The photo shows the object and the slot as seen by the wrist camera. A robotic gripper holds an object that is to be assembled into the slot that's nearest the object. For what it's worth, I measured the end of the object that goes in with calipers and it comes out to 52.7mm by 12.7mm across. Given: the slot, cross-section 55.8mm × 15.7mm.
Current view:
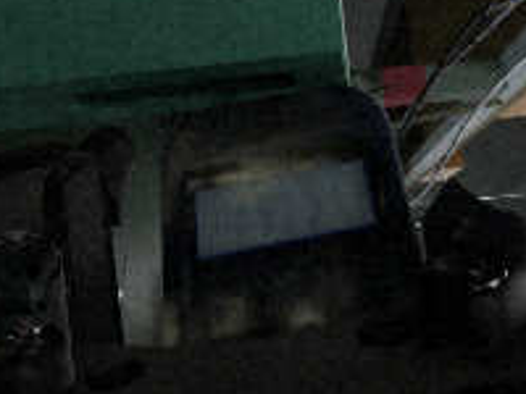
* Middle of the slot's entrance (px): (178, 92)
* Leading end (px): (271, 102)
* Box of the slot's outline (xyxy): [49, 70, 298, 111]
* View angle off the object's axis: 62°
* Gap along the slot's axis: 3.5 mm
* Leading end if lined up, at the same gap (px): (178, 106)
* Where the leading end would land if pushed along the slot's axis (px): (270, 87)
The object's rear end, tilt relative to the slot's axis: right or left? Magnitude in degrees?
2° right
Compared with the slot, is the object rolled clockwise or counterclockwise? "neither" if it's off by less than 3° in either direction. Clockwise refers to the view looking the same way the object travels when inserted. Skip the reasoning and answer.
neither
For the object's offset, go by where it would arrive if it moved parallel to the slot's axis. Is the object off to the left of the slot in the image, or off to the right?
It's off to the right.
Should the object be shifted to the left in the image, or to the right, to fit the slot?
It should be shifted to the left.
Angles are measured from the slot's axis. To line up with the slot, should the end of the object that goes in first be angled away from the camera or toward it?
toward
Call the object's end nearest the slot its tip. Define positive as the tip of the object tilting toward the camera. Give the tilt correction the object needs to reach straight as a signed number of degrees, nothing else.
15
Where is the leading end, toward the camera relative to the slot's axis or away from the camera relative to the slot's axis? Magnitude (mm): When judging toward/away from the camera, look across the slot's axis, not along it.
Can't tell exactly from this view: somewhere between 5.0 mm toward and 6.0 mm away. A closer look or another angle would help.
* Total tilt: 15°
